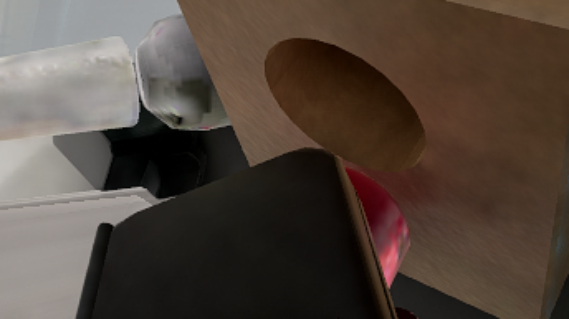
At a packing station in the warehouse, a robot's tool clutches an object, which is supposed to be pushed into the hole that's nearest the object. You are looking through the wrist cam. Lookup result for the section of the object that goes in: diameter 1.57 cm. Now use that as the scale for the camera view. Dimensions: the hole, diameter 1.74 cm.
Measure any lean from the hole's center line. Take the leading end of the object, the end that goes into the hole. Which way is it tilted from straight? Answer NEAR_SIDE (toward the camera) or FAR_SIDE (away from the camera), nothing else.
FAR_SIDE
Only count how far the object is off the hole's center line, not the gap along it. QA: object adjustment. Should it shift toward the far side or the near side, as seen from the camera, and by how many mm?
Near side, 10 mm
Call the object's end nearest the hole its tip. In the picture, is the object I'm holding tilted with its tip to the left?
No
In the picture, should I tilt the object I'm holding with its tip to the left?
Yes
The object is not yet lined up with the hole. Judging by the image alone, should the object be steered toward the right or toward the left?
Toward the left
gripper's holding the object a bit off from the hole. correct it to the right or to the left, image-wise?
to the left
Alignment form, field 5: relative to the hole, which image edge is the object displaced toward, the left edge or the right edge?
Right edge
